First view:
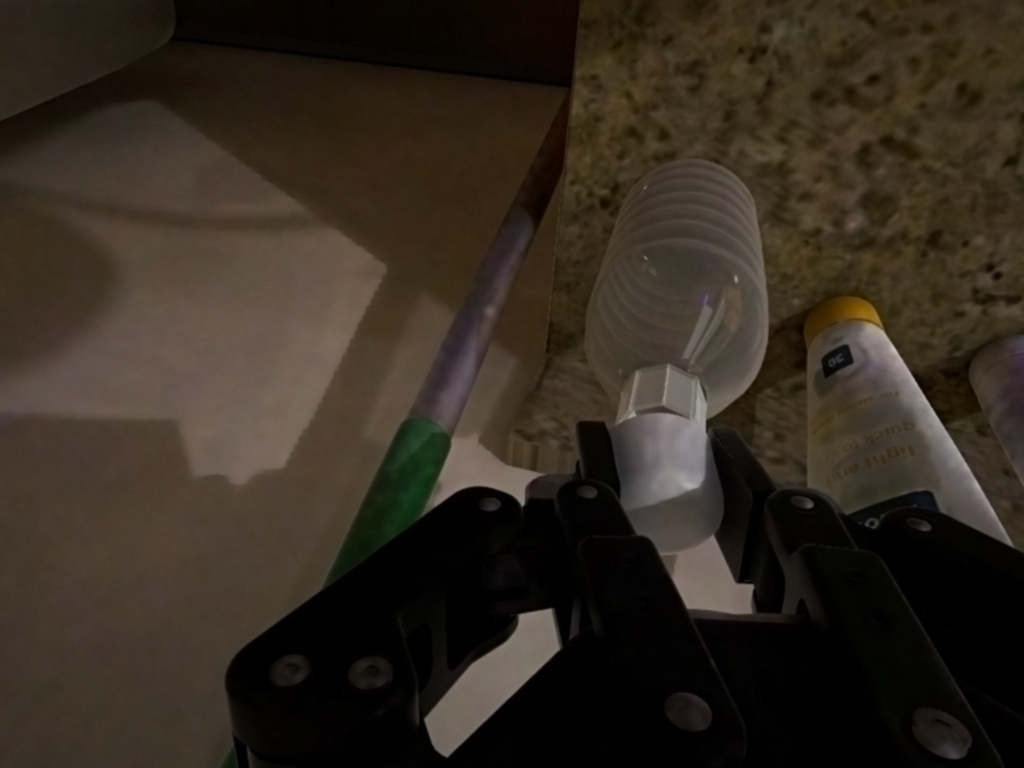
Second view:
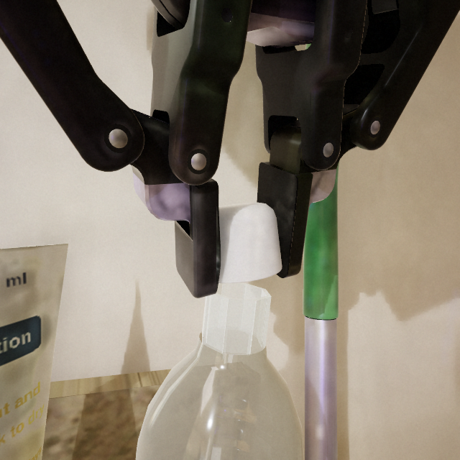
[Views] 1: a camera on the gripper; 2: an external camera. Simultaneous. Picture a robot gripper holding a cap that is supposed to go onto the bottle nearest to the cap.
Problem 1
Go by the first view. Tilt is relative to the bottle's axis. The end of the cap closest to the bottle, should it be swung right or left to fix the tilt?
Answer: It should be swung right.

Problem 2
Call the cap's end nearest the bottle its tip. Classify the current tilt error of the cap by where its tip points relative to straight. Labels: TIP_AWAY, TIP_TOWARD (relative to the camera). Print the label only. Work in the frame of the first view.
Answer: TIP_TOWARD

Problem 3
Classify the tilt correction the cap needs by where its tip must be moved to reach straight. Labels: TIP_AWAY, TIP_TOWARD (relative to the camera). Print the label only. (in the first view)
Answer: TIP_AWAY
